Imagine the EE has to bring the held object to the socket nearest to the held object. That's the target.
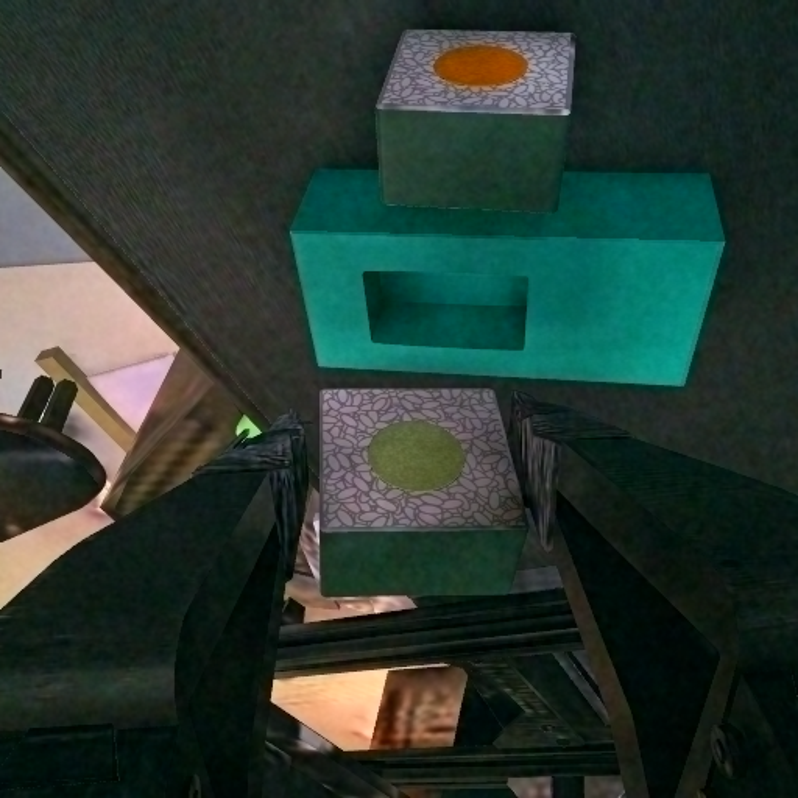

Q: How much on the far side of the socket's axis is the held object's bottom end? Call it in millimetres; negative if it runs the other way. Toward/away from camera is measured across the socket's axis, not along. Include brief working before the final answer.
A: Leading end at (404,422), socket at (445,311)
Gap along the axis ≈ 34.6 mm
Pushed straight in, it lands at (424,317)
Its miss has a component of 9.4 px to the far side
Scale that way ≈ 3.07 px/mm
Offset = 9.4 / 3.07 = 3.1 mm
So: 3.1

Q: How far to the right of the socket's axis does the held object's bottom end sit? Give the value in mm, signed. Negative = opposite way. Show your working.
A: Leading end at (404,422), socket at (445,311)
Gap along the axis ≈ 34.6 mm
Pushed straight in, it lands at (424,317)
Its miss has a component of 19.5 px left
Scale that way ≈ 4.06 px/mm
Offset = 19.5 / 4.06 = 4.8 mm
So: -4.8

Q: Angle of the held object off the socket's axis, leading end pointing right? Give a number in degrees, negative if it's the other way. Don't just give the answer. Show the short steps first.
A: Leading end at (404,422)
30 mm back along its center line: (416,534)
If it were straight, that would be at (381,539)
The difference has a component of 33.1 px right
At about 5.27 px/mm, that's 33.1 / 5.27 = 6.3 mm
Its tail end leans asin(6.3 / 30) = 12° that way, so its leading end points left
So: -12

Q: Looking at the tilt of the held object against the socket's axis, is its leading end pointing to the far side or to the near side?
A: far side

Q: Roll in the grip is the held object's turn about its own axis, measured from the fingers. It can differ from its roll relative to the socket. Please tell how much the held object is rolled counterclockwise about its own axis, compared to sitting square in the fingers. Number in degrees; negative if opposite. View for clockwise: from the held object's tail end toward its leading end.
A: -5

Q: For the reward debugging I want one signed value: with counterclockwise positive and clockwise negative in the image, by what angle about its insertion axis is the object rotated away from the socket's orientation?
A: -8°

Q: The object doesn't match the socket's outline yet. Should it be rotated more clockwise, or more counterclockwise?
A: It should be rotated more counterclockwise.

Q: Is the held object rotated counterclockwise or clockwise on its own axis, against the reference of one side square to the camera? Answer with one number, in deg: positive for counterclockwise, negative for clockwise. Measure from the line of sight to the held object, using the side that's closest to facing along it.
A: -8
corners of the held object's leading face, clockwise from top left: (319,386), (494,386), (480,453), (319,455)
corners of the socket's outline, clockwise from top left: (361,269), (528,275), (524,351), (371,344)
